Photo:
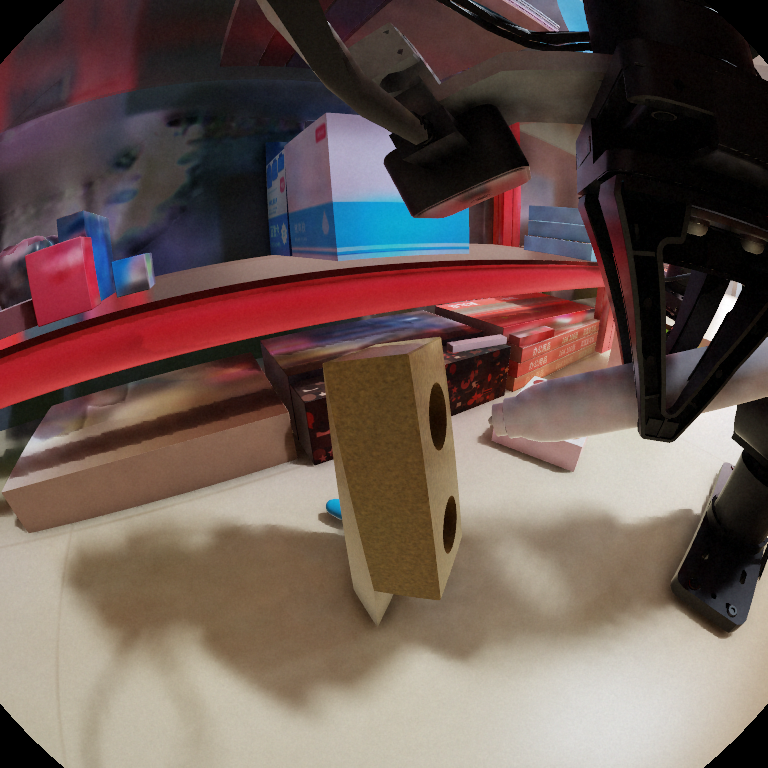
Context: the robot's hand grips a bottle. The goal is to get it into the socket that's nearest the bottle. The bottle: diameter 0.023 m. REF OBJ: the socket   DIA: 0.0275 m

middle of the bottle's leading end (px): (488, 421)
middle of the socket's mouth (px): (438, 416)
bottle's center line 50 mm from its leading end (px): (615, 398)
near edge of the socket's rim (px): (429, 416)
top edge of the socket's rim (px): (437, 382)
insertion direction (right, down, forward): [-0.91, 0.07, 0.40]
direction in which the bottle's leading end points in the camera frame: [-0.84, 0.18, 0.51]
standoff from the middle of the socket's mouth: 19.8 mm
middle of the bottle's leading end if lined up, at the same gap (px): (487, 414)
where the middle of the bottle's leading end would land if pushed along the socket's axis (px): (439, 423)
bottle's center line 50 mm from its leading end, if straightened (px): (613, 413)
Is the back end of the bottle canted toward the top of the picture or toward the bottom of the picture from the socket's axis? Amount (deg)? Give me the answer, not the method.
up, 5.9°
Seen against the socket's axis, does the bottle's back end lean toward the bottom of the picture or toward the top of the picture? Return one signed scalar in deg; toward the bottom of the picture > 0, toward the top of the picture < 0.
-5.9
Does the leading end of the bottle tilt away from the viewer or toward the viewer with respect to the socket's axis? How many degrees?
away, 8.4°
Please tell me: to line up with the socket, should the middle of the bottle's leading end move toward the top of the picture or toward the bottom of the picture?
up
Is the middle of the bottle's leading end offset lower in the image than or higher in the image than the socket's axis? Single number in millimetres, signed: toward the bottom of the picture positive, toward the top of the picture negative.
2.9
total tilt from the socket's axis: 10.2°
